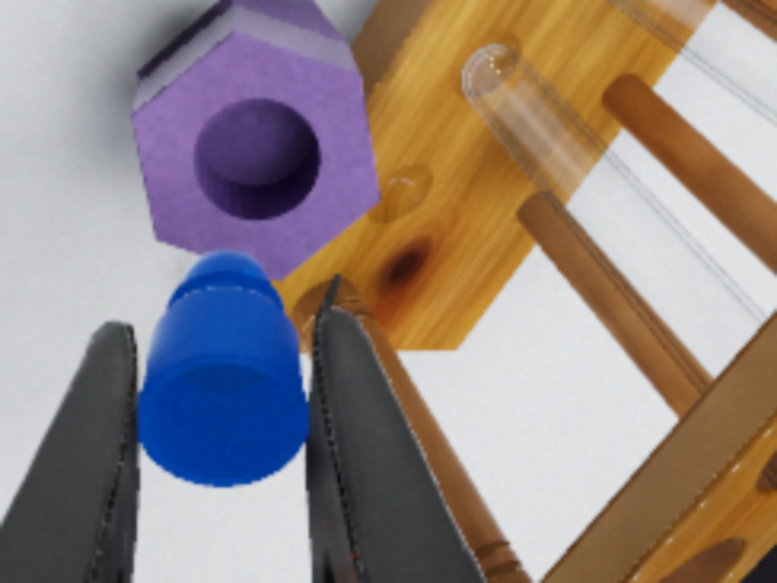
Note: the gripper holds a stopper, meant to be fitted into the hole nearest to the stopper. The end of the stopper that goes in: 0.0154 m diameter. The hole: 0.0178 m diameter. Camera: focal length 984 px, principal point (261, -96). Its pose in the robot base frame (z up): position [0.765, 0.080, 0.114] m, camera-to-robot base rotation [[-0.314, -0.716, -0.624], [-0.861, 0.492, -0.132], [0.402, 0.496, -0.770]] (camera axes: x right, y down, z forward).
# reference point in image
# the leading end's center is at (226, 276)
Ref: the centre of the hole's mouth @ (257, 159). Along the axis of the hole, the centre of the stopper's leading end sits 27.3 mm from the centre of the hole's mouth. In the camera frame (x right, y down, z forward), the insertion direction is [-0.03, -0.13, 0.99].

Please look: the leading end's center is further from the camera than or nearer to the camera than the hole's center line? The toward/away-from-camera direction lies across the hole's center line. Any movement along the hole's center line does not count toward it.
further
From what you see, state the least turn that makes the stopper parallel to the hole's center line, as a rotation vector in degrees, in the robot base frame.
[4, 10, -5]
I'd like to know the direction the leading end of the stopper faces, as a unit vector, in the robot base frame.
[-0.35, -0.27, -0.90]
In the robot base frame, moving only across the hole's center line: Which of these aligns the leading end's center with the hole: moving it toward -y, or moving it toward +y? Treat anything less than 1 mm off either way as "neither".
-y
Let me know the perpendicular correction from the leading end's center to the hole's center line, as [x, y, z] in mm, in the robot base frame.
[0.8, -4.8, 0.5]
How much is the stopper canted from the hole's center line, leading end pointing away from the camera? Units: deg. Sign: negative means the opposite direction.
-11.9
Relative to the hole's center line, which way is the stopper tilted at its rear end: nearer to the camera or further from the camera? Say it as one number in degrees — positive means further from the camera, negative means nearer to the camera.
11.9
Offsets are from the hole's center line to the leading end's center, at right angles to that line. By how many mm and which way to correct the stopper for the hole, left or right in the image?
4.2 mm right
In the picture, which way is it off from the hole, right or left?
left
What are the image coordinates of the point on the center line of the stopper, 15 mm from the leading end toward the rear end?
(223, 380)
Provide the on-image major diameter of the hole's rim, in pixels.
127
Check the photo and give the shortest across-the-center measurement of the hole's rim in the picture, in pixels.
121
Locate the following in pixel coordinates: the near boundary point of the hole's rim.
(256, 98)
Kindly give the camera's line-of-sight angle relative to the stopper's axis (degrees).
40.0
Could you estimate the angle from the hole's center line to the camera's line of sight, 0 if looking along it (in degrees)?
21.9
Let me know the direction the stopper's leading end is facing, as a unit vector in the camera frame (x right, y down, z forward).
[-0.02, -0.33, 0.94]
